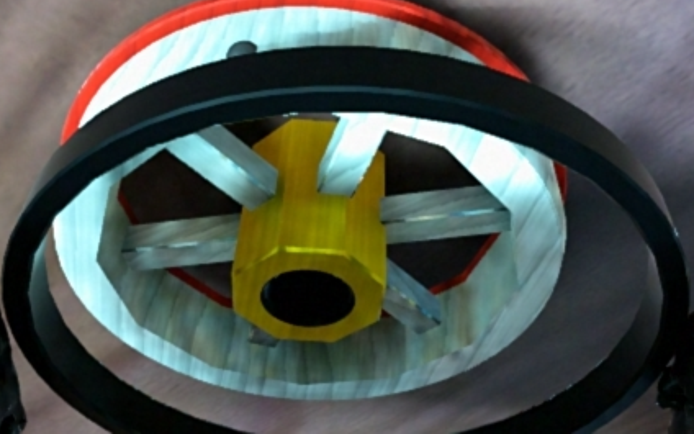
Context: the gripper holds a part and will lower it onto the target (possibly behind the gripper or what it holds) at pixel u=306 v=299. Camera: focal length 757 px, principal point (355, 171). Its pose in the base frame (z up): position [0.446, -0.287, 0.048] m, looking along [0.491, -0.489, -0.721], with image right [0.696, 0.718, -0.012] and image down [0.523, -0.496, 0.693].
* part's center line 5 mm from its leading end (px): (345, 343)
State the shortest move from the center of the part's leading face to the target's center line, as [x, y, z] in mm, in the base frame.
[0.9, -8.2, 0.0]
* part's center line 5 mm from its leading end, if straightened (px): (345, 342)
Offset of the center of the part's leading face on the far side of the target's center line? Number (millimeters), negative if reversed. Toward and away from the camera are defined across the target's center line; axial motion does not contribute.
-6.6
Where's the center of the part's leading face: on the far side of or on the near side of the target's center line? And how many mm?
near side, 6.6 mm
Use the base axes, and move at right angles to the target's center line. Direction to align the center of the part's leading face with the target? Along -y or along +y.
-y
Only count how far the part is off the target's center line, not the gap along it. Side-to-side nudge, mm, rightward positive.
-4.8 mm
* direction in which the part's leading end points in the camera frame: [0.01, -0.70, 0.72]
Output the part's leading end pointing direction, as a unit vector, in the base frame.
[0.00, 0.00, -1.00]
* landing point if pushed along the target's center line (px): (347, 268)
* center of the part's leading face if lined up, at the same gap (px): (303, 336)
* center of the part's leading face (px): (346, 305)
